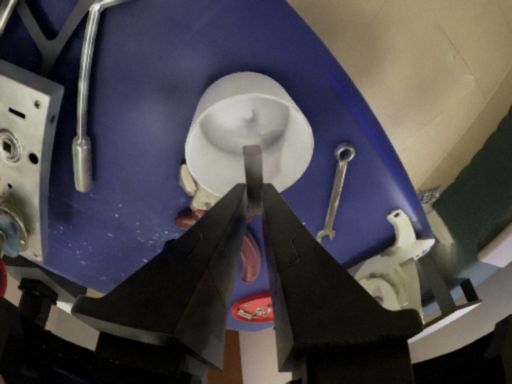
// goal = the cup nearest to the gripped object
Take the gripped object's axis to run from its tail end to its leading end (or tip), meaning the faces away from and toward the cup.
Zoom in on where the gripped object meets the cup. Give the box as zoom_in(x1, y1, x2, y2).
zoom_in(190, 40, 420, 270)
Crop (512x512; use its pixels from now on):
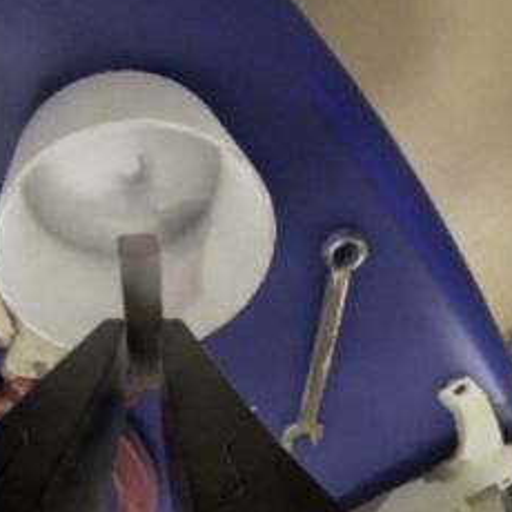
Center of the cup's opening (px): [134, 256]
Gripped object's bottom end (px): [140, 306]
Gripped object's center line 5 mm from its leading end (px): [143, 323]
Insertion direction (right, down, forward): [-0.10, -0.69, 0.72]
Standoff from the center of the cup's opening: 24.1 mm
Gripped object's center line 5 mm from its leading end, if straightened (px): [143, 323]
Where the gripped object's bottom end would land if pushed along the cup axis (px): [131, 237]
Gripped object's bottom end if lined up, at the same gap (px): [144, 326]
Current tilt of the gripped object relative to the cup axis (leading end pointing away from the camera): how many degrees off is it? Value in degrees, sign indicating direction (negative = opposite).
1
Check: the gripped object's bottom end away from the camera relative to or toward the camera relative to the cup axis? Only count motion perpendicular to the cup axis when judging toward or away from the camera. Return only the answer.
Toward
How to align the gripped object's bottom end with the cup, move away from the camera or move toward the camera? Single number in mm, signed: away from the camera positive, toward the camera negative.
5.4
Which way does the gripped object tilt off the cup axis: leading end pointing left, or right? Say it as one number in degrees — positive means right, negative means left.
-1
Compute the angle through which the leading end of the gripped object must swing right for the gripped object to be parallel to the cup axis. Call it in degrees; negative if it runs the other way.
1
